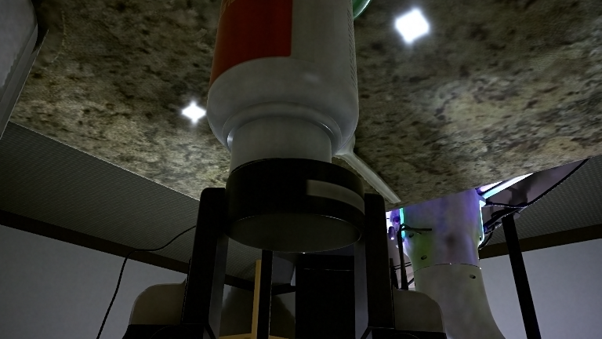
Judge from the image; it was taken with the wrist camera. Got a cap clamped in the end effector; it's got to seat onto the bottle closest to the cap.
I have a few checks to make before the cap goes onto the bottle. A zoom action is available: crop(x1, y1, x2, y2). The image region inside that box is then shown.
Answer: crop(150, 60, 390, 300)
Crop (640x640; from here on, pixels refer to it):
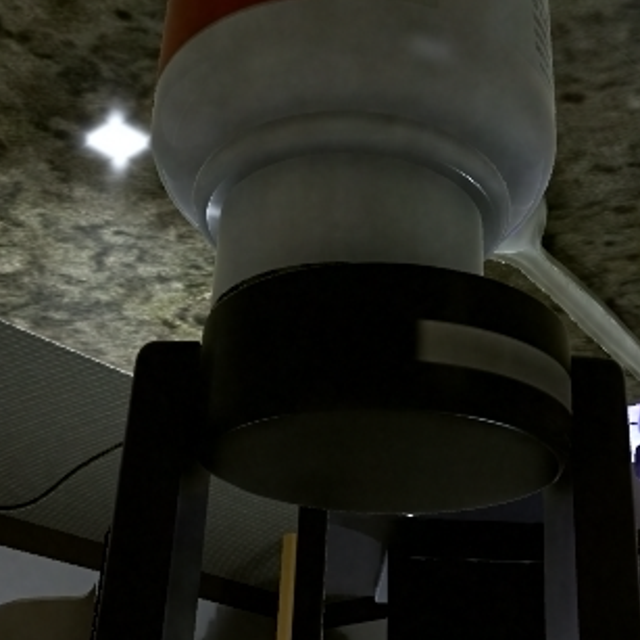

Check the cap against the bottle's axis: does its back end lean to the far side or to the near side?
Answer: far side

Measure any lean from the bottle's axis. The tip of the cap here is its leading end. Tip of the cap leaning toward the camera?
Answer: Yes

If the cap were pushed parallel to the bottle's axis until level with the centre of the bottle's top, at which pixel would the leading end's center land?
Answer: [387, 314]

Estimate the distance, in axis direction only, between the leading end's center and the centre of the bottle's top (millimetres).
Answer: 3.5

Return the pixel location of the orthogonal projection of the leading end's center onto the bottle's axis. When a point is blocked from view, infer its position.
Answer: [346, 359]

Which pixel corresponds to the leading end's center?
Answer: [386, 342]

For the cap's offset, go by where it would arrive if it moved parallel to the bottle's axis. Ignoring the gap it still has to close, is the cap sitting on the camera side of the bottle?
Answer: Yes

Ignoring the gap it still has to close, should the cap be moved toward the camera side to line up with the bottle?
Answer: No

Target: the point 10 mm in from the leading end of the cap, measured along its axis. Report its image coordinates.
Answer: [384, 429]

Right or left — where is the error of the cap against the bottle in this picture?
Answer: Right

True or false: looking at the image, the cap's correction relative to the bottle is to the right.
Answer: False

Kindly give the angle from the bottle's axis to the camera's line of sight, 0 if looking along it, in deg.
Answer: 63

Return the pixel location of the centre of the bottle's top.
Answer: [347, 331]
